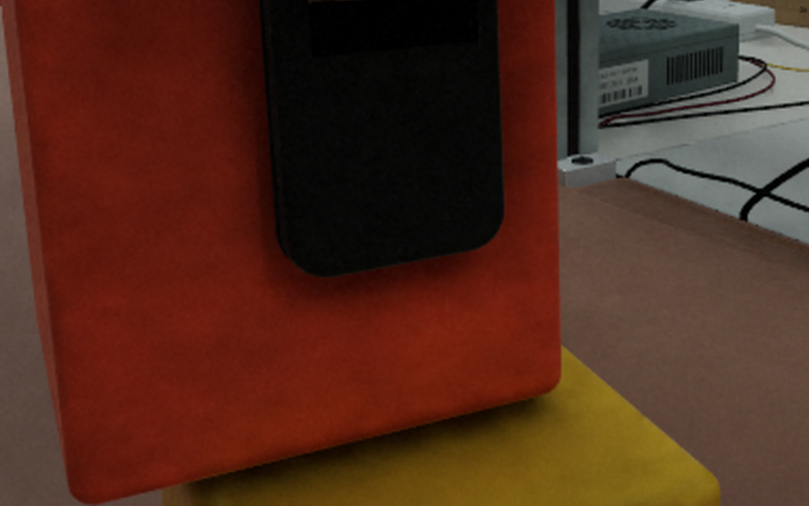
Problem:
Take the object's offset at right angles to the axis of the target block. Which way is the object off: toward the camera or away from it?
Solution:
Away from the camera, 16.6 mm.

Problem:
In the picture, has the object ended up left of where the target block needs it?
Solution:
Yes

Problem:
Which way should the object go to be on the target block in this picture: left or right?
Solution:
right

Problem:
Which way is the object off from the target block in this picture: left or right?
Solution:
left
